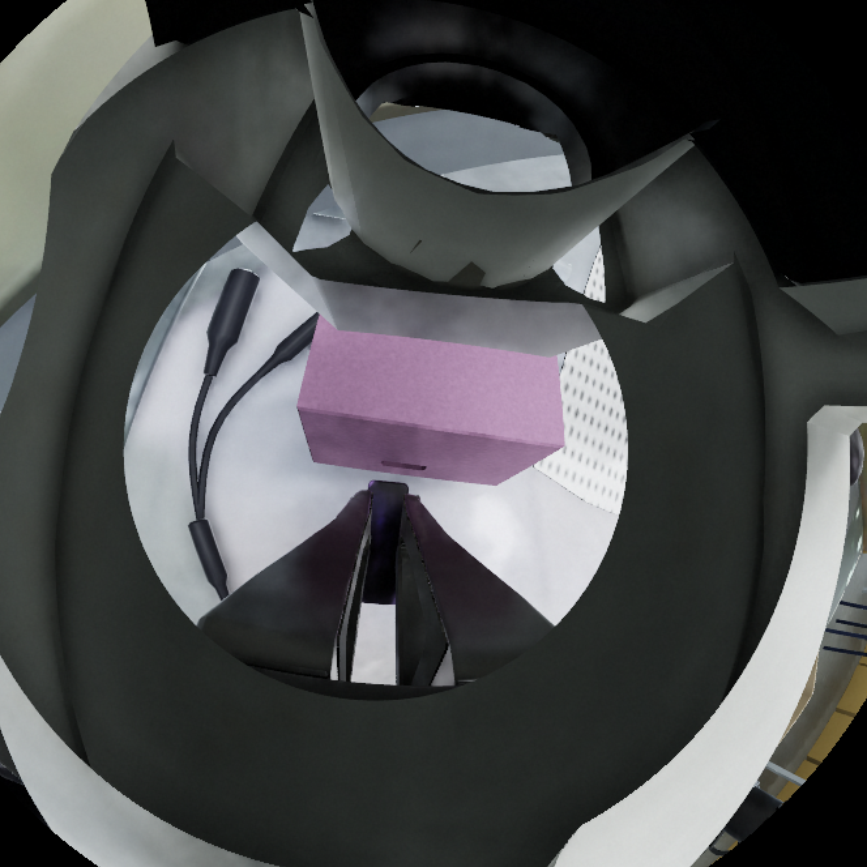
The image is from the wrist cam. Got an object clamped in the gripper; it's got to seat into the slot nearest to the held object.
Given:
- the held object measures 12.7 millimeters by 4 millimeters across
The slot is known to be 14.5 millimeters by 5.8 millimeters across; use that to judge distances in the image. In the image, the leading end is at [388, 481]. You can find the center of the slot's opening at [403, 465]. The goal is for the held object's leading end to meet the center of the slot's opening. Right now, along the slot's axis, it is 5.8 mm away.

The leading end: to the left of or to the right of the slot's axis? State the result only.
left

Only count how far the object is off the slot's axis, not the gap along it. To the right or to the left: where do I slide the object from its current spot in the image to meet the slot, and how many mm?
To the right, 4 mm

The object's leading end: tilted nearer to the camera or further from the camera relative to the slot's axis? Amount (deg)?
9° nearer

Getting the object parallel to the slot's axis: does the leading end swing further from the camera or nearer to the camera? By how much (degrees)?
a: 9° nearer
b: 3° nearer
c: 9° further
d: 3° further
c

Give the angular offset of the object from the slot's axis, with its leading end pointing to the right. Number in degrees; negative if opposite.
-1
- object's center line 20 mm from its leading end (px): [382, 545]
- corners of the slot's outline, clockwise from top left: [381, 460], [427, 466], [423, 470], [380, 465]
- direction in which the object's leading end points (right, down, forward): [0.09, -0.97, 0.22]
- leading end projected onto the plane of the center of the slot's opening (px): [390, 463]
